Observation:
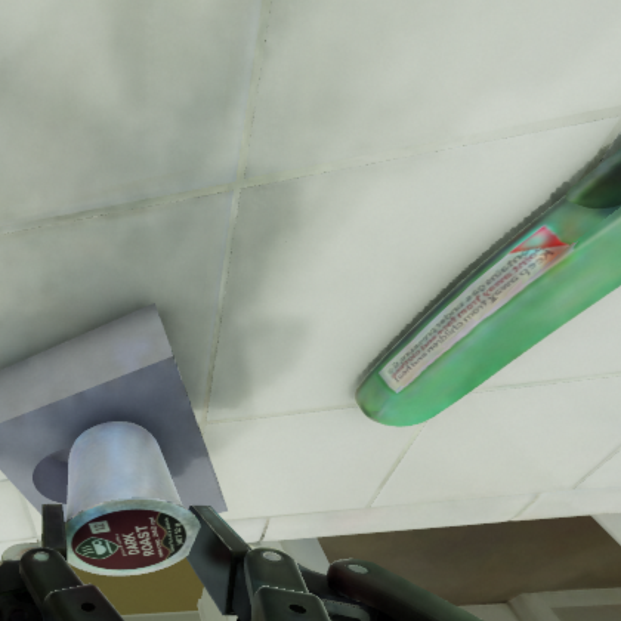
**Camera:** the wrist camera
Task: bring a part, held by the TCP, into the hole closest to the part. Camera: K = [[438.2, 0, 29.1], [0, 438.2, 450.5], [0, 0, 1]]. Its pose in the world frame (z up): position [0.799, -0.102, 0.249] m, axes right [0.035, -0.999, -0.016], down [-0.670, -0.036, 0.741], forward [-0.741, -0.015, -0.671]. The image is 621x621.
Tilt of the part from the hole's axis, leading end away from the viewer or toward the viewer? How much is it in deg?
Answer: Away, 1°

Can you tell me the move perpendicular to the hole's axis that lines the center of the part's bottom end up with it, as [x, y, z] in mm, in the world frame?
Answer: [-21.0, 12.0, 0.0]

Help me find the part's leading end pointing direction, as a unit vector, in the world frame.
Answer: [-0.02, 0.01, -1.00]

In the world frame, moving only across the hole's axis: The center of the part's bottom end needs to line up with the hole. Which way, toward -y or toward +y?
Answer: +y

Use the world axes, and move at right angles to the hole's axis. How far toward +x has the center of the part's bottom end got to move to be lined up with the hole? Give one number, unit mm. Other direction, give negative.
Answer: -21.0

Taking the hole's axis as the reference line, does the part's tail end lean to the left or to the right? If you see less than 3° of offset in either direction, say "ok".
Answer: ok

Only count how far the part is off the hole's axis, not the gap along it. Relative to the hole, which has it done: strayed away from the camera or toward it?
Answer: toward

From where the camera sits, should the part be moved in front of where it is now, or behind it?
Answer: behind

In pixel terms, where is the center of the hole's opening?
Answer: (78,478)

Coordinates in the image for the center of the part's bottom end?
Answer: (112,449)

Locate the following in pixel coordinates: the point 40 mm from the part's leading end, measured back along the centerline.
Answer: (125,528)

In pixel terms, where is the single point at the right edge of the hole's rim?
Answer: (125,473)

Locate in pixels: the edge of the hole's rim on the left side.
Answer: (33,482)

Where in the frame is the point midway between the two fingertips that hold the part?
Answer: (122,525)

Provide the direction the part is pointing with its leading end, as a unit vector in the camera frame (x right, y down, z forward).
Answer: [0.01, -0.73, 0.69]

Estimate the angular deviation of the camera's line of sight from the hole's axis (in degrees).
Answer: 52°

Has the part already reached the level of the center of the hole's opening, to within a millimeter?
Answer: Yes

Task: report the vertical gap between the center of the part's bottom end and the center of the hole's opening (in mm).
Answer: 0.4 mm

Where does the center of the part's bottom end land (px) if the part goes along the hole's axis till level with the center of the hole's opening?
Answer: (112,448)

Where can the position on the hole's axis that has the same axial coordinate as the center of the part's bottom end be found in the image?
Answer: (78,478)
